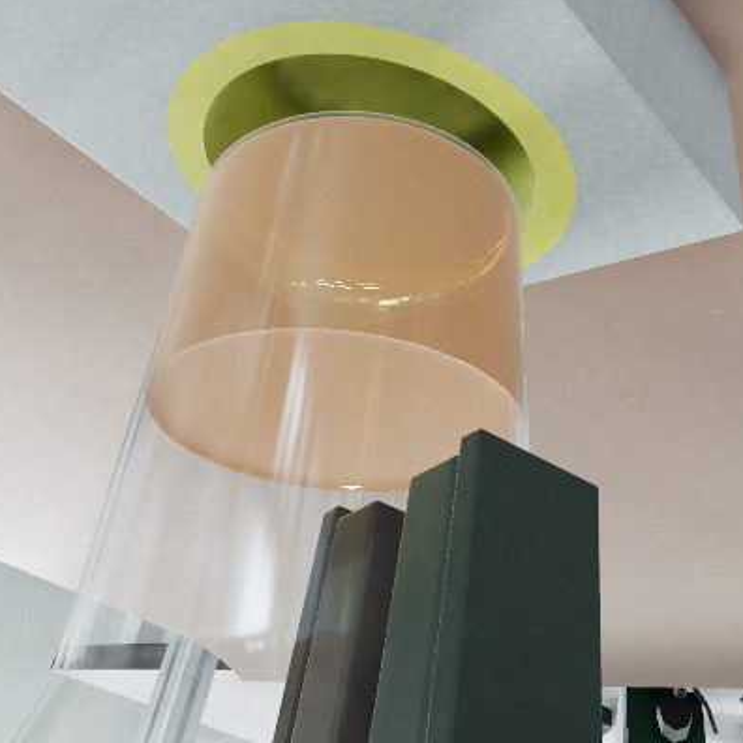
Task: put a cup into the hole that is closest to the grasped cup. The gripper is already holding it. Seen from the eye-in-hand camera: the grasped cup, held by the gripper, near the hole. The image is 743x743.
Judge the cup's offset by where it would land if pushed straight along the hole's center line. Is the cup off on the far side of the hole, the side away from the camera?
Yes
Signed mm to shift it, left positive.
1 mm
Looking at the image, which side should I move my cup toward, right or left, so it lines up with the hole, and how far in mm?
Left, 1 mm
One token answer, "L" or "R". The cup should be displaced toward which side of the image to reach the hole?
L
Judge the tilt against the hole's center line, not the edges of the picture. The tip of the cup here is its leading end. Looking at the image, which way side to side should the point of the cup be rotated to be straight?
Right
